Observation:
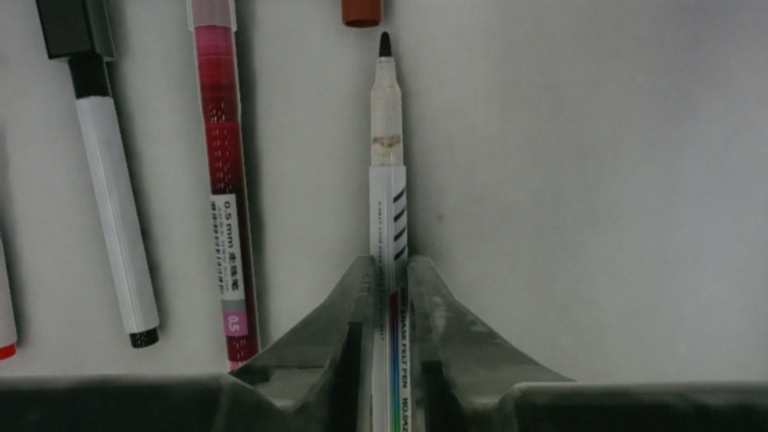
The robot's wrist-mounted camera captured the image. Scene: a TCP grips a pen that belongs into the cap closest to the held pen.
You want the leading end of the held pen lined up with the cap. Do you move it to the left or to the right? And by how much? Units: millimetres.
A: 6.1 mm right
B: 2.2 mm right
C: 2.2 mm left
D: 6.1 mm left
D

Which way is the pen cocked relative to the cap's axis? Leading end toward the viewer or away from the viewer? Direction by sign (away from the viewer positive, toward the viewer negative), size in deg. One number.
4

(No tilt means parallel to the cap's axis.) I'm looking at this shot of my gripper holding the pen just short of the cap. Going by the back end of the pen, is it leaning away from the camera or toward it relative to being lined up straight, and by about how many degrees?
Toward the camera, 4°

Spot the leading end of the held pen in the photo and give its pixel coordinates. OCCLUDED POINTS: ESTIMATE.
x=385, y=31

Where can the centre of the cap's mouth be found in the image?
x=362, y=23

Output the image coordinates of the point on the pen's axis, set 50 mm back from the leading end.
x=388, y=214

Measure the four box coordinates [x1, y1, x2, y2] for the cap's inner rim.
[345, 19, 379, 27]

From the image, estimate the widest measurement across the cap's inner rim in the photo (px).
34 px

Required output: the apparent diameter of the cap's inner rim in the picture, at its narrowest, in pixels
8 px

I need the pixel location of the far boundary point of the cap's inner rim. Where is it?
x=362, y=27

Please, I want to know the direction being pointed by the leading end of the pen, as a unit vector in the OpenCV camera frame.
[-0.02, -1.00, -0.07]

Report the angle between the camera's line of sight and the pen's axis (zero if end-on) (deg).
75 degrees

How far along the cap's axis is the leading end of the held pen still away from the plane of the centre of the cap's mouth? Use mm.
1.6 mm

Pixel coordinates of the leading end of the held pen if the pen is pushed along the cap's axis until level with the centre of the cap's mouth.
x=384, y=25

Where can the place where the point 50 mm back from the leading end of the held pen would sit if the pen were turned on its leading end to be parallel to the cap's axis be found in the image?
x=388, y=213
